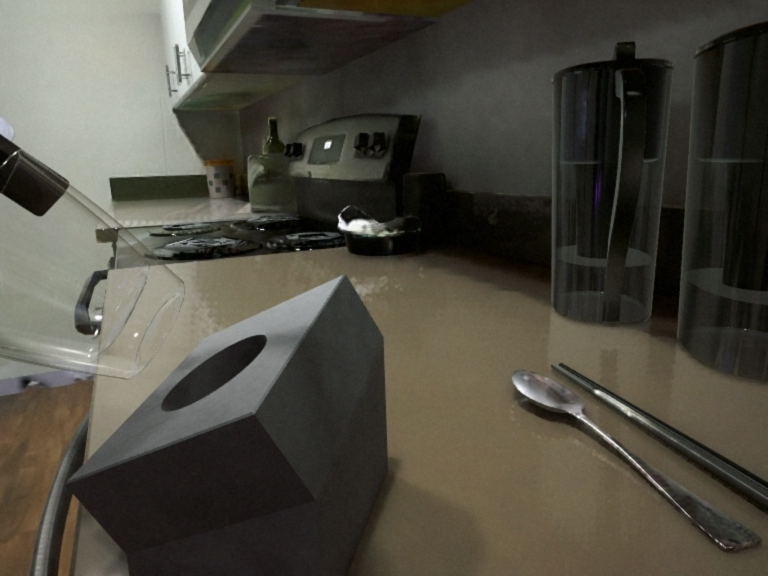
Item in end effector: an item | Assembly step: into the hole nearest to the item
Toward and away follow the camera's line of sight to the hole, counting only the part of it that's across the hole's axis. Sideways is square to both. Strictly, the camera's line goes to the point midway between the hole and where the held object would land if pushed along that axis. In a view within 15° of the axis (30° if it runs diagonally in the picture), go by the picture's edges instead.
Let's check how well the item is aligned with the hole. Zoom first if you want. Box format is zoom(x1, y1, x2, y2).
zoom(0, 150, 370, 520)
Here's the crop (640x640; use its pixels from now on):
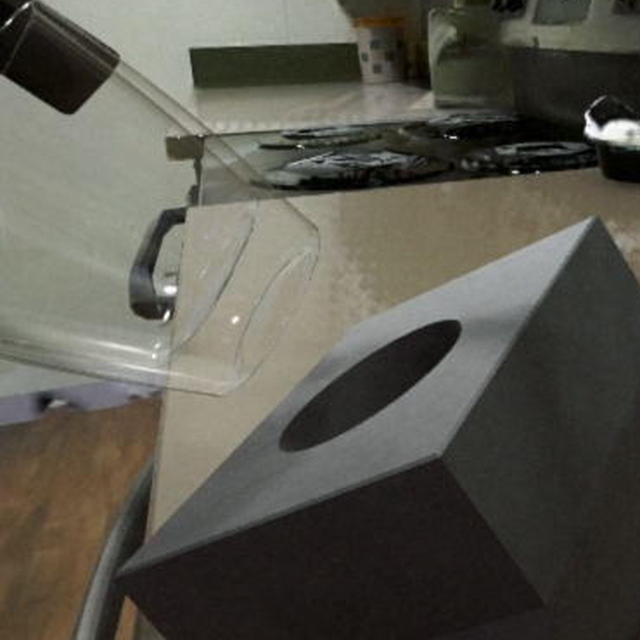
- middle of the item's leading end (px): (273, 312)
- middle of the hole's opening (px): (371, 382)
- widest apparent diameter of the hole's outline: 220 px
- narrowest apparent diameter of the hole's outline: 52 px
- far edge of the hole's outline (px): (356, 363)
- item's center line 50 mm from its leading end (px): (64, 212)
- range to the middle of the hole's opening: 27.0 cm
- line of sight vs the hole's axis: 76°
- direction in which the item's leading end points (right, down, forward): [0.73, 0.48, 0.49]
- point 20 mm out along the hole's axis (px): (327, 320)
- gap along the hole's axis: 29.5 mm

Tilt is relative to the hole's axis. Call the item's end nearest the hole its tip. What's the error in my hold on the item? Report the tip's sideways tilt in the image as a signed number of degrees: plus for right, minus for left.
27°

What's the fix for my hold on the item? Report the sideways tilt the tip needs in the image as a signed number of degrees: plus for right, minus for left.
-27°

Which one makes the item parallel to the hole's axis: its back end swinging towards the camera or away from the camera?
away

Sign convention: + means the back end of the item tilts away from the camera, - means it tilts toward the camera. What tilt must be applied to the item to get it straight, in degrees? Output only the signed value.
+7

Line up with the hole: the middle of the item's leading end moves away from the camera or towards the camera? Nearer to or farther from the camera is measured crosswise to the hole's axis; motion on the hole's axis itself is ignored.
away
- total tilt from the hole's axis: 27°
